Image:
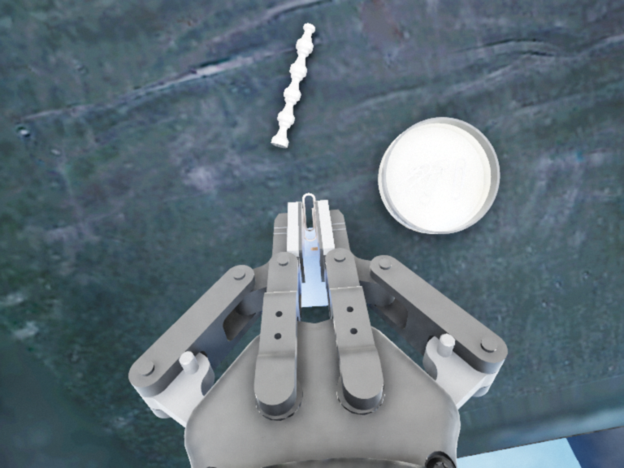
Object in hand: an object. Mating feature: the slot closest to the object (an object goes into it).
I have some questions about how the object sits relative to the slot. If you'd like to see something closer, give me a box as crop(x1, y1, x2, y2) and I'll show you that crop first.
crop(260, 180, 370, 290)
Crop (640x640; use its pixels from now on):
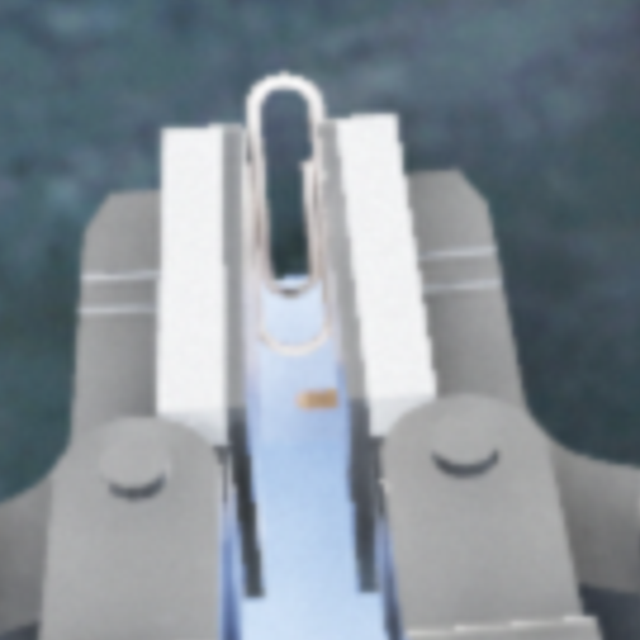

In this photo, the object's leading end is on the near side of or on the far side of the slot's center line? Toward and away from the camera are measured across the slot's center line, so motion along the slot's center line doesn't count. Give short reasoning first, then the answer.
Leading end at (297, 355), slot at (350, 397)
Gap along the axis ≈ 7.4 mm
Pushed straight in, it lands at (300, 422)
Its miss has a component of 22.1 px to the near side
Scale that way ≈ 5.76 px/mm
Offset = 22.1 / 5.76 = 3.8 mm
Answer: near side
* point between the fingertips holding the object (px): (289, 254)
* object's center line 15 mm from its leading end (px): (286, 212)
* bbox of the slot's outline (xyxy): [298, 386, 403, 409]
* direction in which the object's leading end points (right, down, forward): [0.06, 0.87, 0.50]
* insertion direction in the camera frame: [0.04, 0.86, 0.51]
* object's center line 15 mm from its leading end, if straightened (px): (289, 213)
